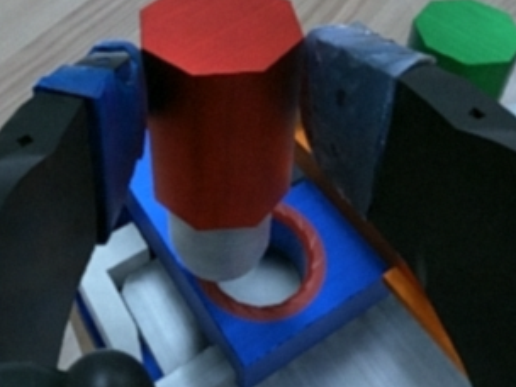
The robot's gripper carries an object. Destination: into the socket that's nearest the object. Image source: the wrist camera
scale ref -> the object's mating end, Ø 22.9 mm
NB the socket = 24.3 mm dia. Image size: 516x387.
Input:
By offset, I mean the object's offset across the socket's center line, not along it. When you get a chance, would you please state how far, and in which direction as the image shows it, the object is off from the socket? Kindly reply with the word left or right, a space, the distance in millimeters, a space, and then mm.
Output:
left 9 mm
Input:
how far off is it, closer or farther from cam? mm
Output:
closer, 3 mm
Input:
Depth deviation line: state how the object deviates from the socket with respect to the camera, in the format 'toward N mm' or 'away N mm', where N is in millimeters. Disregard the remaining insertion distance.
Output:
toward 3 mm
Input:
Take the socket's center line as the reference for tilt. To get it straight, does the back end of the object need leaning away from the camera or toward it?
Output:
Toward the camera
